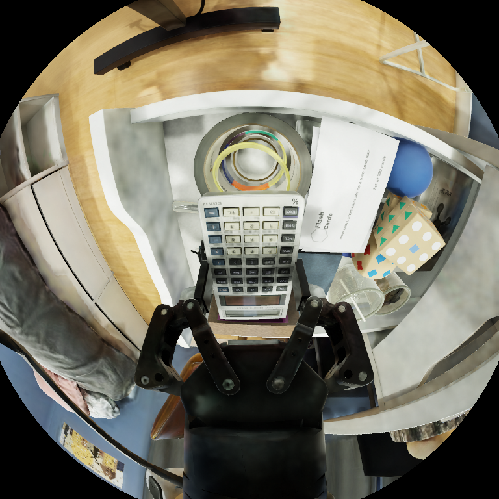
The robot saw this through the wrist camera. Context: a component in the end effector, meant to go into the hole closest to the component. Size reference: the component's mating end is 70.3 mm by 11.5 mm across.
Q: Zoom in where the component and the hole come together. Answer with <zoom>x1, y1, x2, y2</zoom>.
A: <zoom>120, 170, 310, 360</zoom>
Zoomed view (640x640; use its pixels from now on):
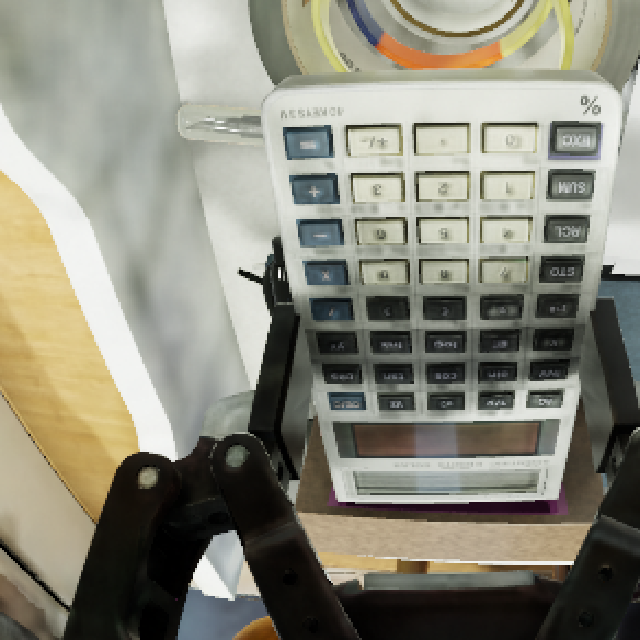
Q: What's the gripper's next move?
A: Twist the component 3° clockwise, as seen from its tail end. Then slide it straight in.
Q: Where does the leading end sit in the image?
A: [447, 489]
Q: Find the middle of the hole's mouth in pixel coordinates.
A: [448, 495]
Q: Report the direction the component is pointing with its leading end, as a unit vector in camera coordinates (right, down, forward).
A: [0.02, 0.81, 0.58]
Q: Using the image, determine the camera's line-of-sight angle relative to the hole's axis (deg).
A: 32
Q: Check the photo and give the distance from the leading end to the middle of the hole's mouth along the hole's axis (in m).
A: 0.0037
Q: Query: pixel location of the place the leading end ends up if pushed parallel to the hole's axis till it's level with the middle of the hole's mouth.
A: [447, 495]
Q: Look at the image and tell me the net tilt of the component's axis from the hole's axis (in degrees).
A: 2
